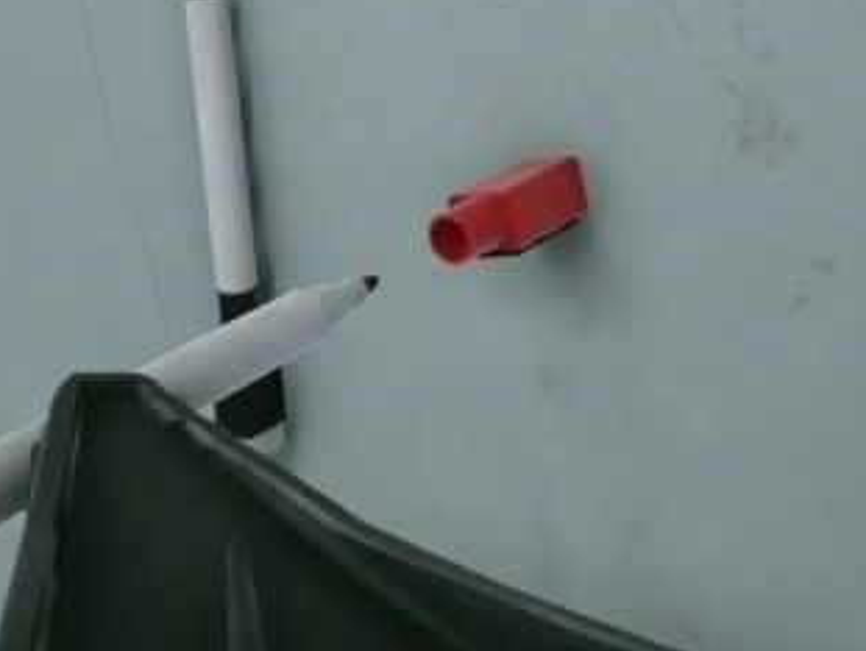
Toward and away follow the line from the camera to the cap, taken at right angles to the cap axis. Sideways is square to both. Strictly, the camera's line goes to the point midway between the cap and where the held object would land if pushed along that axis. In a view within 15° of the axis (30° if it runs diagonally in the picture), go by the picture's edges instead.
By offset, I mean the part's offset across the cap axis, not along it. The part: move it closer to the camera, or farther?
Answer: Closer

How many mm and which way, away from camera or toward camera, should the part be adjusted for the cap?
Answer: 9.8 mm toward the camera.

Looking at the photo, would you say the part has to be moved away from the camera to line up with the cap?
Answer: No
